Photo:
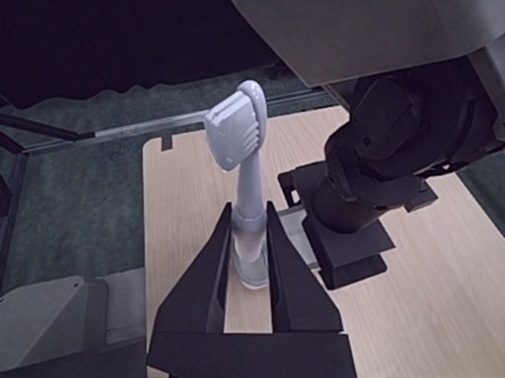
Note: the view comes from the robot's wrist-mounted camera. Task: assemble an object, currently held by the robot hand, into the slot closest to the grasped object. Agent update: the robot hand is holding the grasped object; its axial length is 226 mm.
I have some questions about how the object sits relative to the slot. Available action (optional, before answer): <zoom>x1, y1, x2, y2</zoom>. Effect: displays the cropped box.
<zoom>190, 200, 300, 310</zoom>
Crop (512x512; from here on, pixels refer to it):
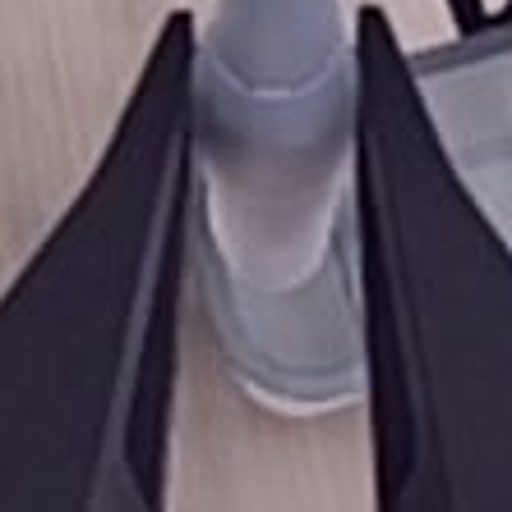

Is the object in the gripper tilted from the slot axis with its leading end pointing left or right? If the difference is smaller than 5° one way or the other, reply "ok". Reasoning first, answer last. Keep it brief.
Leading end at [273, 240]
50 mm back along its center line: [274, 198]
If it were straight, that would be at [270, 186]
The difference has a component of 3.3 px right
At about 5.02 px/mm, that's 3.3 / 5.02 = 0.7 mm
Its top leans asin(0.7 / 50) = 1° that way, so its leading end points left
Answer: ok

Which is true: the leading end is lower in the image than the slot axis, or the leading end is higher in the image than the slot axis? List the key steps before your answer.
Leading end at [273, 240], slot at [275, 242]
Gap along the axis ≈ 11.4 mm
Pushed straight in, it lands at [274, 250]
Its miss has a component of 7.3 px down in the image
Scale that way ≈ 4.01 px/mm
Offset = 7.3 / 4.01 = 1.8 mm
Answer: Lower

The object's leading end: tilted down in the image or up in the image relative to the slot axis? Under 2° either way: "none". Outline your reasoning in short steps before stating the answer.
Leading end at [273, 240]
50 mm back along its center line: [274, 198]
If it were straight, that would be at [270, 186]
The difference has a component of 11.8 px down in the image
At about 4.94 px/mm, that's 11.8 / 4.94 = 2.4 mm
Its top leans asin(2.4 / 50) = 3° that way, so its leading end points up in the image
Answer: Up
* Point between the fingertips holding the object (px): [274, 30]
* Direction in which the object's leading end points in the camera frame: [-0.01, 0.42, 0.91]
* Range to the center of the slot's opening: 27.9 cm
